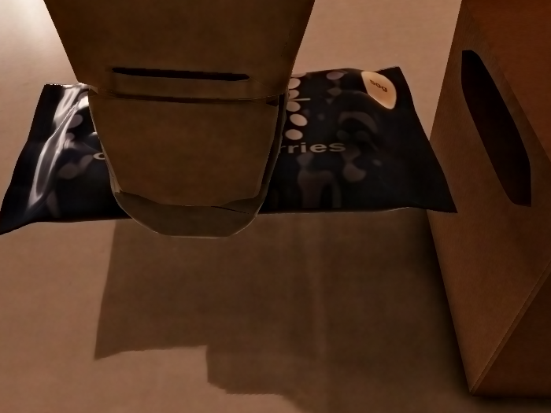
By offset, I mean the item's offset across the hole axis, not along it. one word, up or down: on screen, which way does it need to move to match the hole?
up
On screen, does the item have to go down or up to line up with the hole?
Up
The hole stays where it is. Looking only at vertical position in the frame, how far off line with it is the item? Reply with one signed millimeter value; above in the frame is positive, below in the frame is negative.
-2 mm
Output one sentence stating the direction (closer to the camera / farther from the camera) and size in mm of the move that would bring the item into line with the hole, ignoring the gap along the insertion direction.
Move it 7 mm closer to the camera.
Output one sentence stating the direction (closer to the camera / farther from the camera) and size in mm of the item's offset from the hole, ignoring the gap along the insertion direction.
The item is 7 mm farther from the camera.
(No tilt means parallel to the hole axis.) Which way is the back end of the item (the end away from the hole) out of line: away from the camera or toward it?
Toward it
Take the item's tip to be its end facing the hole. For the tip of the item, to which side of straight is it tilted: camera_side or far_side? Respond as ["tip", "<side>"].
["tip", "far_side"]
